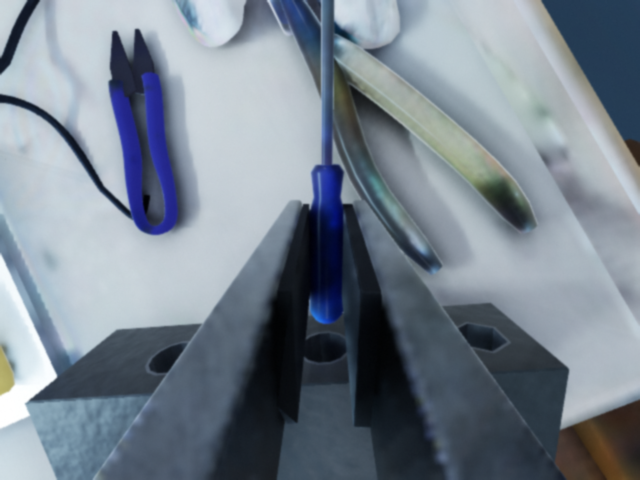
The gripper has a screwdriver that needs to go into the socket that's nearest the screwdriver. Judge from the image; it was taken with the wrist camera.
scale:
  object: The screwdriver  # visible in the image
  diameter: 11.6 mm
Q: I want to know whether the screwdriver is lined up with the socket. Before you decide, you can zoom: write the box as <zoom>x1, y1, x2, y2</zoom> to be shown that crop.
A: <zoom>240, 220, 440, 420</zoom>
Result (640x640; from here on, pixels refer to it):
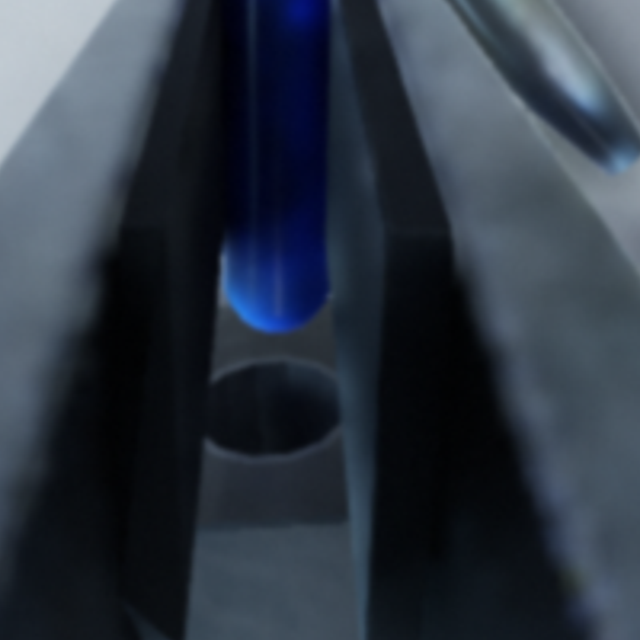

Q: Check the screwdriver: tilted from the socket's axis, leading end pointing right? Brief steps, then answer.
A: Leading end at (277, 309)
30 mm back along its center line: (279, 40)
If it were straight, that would be at (252, 34)
The difference has a component of 25.4 px right
At about 10.37 px/mm, that's 25.4 / 10.37 = 2.4 mm
Its back end leans asin(2.4 / 30) = 5° that way, so its leading end points left
Final answer: no

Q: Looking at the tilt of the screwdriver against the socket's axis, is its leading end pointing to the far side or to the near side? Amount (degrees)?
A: 5° to the far side
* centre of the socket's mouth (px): (270, 405)
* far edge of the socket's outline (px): (266, 362)
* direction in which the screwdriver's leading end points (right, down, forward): [0.00, 0.94, 0.33]
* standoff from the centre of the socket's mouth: 11.9 mm
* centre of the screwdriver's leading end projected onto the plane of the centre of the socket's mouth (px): (286, 407)
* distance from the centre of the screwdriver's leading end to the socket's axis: 1.9 mm
